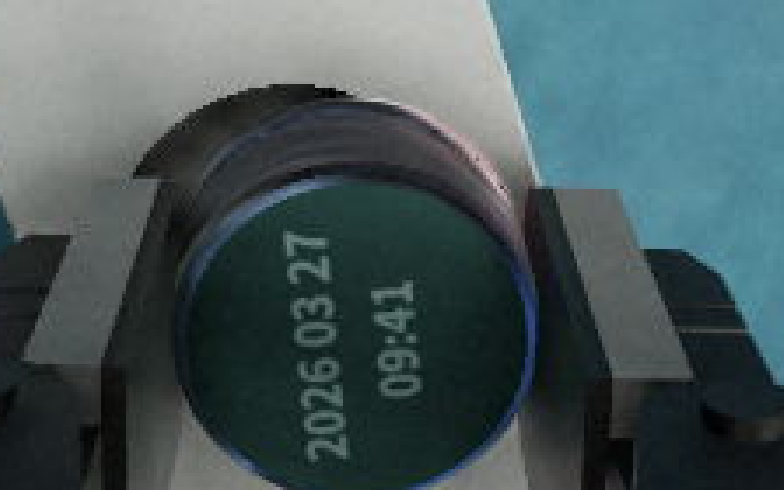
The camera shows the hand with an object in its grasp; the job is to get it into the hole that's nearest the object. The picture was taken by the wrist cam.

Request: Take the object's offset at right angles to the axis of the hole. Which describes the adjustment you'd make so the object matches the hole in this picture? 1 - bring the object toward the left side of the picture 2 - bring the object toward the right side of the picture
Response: 1
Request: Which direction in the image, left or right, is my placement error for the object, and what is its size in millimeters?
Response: Right, 4.9 mm
